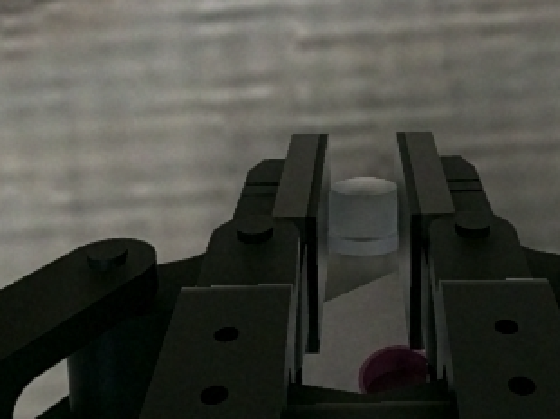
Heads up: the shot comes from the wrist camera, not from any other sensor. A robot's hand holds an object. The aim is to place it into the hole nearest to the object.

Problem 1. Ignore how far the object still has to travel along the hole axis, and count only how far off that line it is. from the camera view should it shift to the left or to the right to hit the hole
to the right

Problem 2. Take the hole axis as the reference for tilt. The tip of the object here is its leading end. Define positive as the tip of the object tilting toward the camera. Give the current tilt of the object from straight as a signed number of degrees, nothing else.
23

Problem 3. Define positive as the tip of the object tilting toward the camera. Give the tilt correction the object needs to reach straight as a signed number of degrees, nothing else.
-23

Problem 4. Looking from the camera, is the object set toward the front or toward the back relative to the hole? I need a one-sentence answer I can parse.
It is set toward the front.

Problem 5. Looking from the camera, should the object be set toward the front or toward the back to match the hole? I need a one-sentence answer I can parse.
It should be set toward the back.
